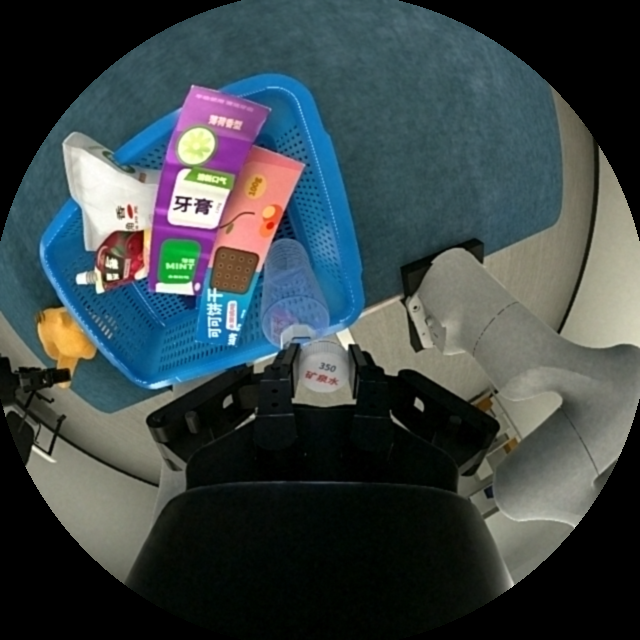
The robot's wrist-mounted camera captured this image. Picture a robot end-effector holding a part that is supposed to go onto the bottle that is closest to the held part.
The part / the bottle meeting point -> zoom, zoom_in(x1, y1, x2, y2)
zoom_in(240, 290, 390, 440)
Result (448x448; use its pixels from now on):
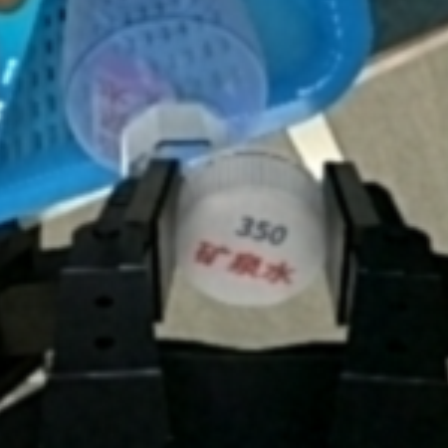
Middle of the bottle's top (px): (180, 180)
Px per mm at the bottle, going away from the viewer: 3.0
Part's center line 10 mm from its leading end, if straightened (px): (260, 239)
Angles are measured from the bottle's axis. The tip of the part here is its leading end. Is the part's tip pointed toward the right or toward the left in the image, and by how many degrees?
Toward the right, 10°
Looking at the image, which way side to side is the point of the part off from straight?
Right
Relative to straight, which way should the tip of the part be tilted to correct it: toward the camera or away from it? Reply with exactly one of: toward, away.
toward
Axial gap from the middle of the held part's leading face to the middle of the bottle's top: 11.4 mm
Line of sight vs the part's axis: 36°
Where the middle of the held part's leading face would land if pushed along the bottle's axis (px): (241, 171)
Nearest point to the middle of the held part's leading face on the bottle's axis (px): (186, 216)
